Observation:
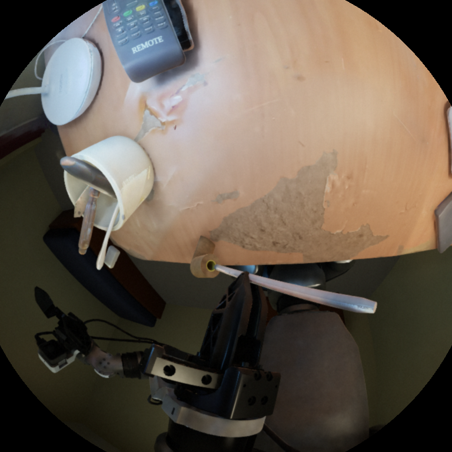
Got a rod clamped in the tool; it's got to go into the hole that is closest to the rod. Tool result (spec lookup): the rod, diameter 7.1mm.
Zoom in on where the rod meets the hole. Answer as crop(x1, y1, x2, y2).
crop(170, 210, 270, 310)
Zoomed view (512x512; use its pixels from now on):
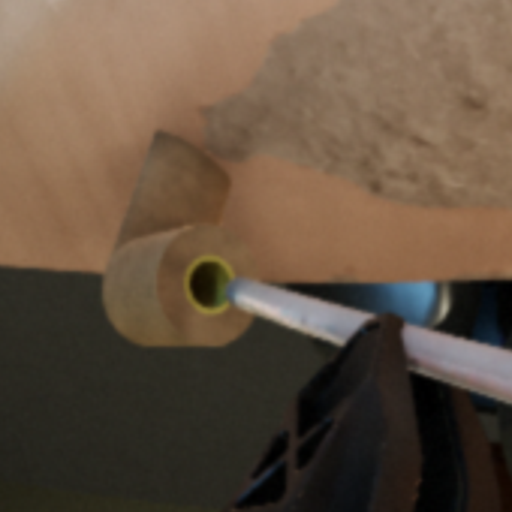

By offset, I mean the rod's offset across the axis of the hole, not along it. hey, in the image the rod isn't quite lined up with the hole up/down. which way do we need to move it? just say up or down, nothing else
up

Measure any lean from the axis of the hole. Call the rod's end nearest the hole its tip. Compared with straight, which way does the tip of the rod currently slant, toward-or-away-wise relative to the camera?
Away from the camera

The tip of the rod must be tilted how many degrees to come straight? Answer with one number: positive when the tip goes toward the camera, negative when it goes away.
+11°

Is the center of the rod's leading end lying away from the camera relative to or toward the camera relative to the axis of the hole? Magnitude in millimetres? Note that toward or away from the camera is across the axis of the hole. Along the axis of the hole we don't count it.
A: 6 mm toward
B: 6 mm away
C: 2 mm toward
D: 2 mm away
B

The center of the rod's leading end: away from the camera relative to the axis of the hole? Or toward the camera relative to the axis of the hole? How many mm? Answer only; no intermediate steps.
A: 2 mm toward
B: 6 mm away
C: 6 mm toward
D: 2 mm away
B

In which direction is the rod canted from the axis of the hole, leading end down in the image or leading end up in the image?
Up

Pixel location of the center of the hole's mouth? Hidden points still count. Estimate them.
(210, 284)

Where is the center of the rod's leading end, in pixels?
(239, 291)

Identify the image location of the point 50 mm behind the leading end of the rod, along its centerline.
(342, 326)

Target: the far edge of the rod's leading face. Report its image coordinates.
(253, 290)

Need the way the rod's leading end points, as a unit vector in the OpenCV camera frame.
[-0.42, 0.09, 0.90]

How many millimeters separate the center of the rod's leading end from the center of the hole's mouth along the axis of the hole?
3 mm

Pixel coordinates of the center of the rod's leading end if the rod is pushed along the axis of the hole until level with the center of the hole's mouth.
(233, 292)

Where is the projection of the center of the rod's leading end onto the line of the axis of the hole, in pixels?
(216, 284)
